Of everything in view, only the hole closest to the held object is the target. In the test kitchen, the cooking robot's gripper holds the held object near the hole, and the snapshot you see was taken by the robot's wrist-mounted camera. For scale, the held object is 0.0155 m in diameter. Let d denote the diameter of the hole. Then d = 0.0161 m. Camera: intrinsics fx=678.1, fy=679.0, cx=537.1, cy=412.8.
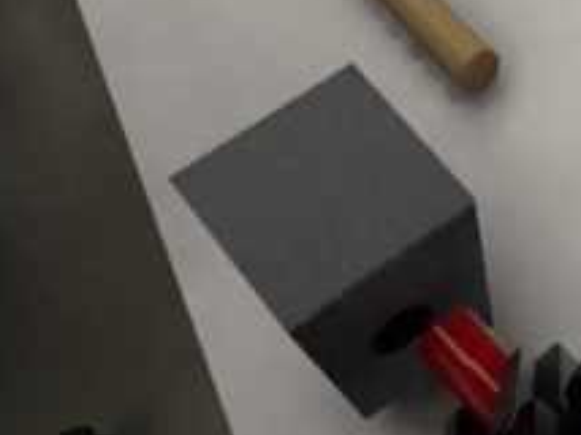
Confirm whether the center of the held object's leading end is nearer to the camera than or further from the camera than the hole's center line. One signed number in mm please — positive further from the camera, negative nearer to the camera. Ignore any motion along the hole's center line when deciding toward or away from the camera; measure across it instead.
2.2

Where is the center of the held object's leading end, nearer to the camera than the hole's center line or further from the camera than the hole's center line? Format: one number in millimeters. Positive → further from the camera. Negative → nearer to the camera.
2.2

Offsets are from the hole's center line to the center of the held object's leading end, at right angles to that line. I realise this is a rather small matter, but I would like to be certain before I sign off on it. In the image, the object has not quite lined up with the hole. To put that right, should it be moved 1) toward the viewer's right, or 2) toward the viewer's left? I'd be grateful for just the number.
2

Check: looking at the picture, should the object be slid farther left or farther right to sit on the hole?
Farther left

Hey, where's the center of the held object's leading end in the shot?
[444, 331]

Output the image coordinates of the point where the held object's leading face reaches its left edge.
[418, 353]

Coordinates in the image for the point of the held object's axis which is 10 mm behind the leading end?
[472, 363]

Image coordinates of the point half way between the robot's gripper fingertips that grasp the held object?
[517, 409]

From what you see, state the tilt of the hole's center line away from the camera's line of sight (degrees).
65.5°

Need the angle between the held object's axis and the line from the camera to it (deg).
70.6°

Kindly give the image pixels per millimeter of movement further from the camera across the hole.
1.9

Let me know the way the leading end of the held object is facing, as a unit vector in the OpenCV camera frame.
[-0.64, -0.75, 0.16]

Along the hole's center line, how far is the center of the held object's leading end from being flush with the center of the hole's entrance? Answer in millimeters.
5.8 mm

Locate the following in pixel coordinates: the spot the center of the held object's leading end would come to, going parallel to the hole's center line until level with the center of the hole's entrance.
[429, 313]

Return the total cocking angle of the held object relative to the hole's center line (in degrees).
2.9°
